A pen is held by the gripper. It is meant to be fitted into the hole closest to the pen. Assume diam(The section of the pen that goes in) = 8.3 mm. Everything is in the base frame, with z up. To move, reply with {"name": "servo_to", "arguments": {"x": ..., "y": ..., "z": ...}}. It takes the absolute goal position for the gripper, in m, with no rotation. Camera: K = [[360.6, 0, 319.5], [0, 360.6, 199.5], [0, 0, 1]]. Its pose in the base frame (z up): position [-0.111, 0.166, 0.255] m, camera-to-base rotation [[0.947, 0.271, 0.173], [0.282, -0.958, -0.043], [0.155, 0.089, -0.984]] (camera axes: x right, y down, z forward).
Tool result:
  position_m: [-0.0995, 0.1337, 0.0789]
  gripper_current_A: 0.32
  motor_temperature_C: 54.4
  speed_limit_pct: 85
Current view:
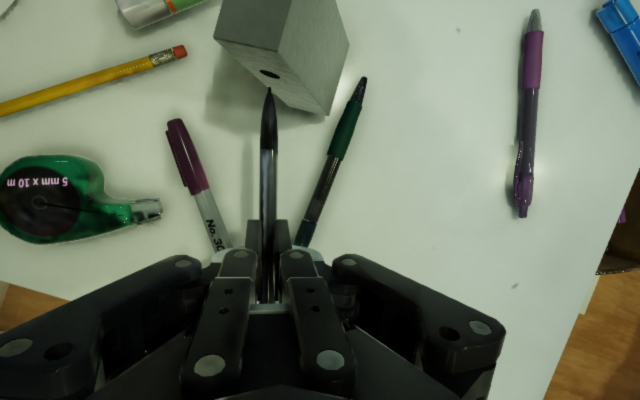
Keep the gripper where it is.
{"name": "servo_to", "arguments": {"x": -0.0995, "y": 0.1337, "z": 0.0789}}
